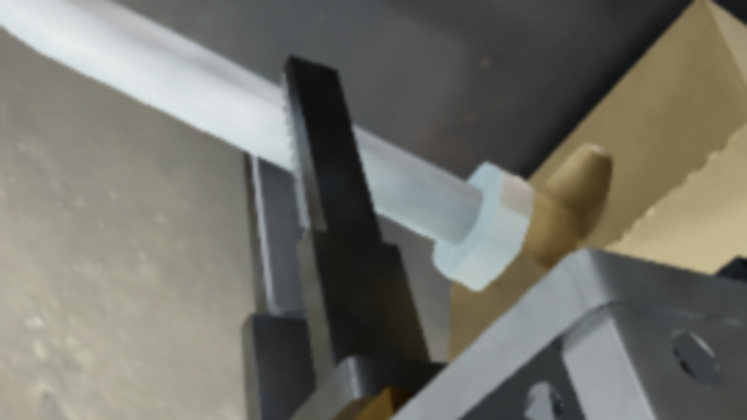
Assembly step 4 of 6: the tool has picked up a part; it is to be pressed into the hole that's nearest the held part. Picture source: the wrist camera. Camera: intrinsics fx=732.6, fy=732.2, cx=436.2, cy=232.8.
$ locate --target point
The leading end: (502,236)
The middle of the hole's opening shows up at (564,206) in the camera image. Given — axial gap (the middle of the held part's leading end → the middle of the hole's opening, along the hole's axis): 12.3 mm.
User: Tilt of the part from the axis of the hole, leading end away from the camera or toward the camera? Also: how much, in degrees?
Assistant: 1° away
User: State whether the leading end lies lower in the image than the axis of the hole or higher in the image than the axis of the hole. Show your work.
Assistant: Leading end at (502,236), hole at (564,206)
Gap along the axis ≈ 12.3 mm
Pushed straight in, it lands at (538,255)
Its miss has a component of 54.9 px down in the image
Scale that way ≈ 3.61 px/mm
Offset = 54.9 / 3.61 = 15.2 mm
Answer: lower
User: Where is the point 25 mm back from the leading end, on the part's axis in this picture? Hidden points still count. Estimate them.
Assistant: (423,197)
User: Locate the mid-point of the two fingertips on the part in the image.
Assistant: (288,110)
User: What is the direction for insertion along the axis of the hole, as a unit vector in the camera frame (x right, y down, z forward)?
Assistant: [0.85, 0.43, 0.32]
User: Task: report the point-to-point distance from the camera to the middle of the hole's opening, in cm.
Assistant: 20.6 cm
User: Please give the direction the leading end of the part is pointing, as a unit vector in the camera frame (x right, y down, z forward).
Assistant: [0.85, 0.41, 0.33]
